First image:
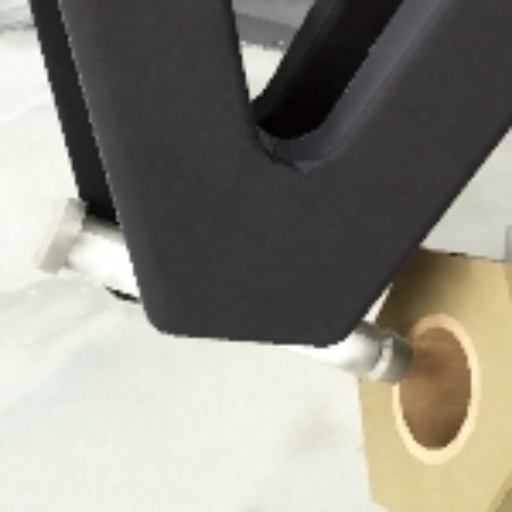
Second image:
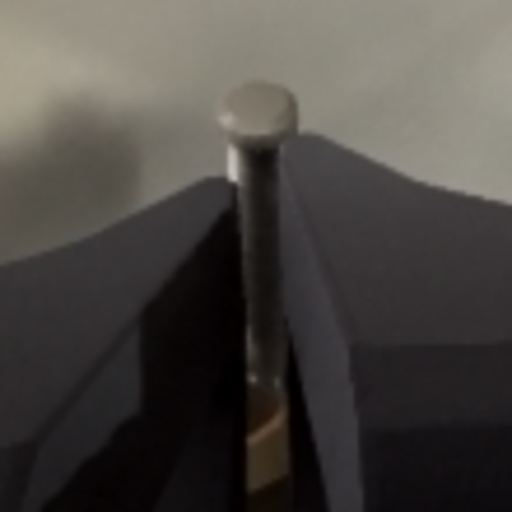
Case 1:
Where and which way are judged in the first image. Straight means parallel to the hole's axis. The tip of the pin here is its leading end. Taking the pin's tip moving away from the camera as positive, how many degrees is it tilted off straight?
-9°

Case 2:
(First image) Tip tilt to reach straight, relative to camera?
9° away from the camera.

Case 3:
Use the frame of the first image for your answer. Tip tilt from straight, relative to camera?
9° toward the camera.

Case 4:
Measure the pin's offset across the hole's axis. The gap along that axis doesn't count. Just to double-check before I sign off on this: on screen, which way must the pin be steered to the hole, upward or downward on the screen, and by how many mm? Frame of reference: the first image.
Downward, 2 mm

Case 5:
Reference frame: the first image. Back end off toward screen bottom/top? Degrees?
Toward screen top, 13°

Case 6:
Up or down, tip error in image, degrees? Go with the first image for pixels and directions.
Down 13°

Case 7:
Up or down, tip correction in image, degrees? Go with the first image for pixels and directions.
Up 13°

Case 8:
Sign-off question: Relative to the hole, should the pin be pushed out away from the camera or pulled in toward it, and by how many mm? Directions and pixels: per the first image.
In toward the camera, 3 mm

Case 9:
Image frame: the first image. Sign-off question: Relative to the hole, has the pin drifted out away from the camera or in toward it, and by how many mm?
Out away from the camera, 3 mm

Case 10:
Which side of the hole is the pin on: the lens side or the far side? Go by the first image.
the far side
